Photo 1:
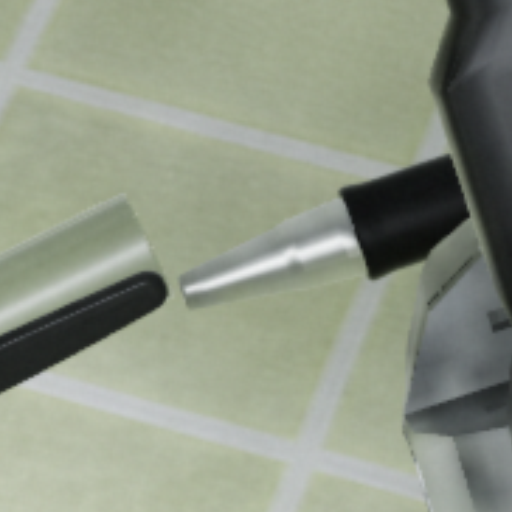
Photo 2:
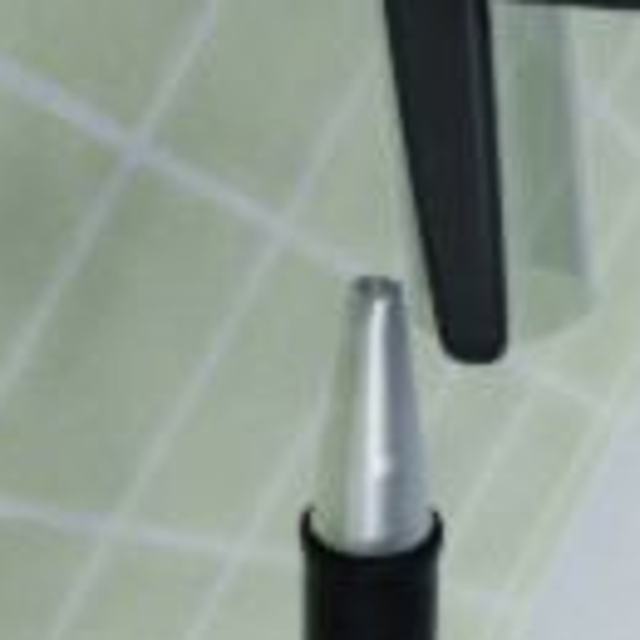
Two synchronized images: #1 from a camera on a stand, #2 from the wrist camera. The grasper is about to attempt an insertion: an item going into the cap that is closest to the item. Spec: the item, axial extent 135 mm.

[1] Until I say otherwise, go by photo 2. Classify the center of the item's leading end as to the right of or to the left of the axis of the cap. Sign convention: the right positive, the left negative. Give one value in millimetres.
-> -7
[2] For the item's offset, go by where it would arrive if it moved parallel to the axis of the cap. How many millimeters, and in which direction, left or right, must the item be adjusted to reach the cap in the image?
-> 7 mm, right
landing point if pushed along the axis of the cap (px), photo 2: (374, 276)
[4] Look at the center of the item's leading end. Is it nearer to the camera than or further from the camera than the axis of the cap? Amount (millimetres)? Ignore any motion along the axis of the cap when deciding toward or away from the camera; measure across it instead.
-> further, 5 mm
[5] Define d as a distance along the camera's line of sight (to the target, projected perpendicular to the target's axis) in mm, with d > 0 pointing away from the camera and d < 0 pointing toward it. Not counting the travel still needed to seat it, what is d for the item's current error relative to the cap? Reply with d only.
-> 5
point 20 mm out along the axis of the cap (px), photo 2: (535, 624)
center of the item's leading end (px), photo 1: (182, 293)
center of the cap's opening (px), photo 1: (149, 244)
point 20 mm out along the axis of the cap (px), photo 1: (364, 139)
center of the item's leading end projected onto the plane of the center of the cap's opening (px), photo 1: (177, 296)
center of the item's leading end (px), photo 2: (375, 285)
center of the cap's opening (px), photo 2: (502, 302)
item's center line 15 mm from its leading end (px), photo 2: (371, 517)
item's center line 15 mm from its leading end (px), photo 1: (349, 237)
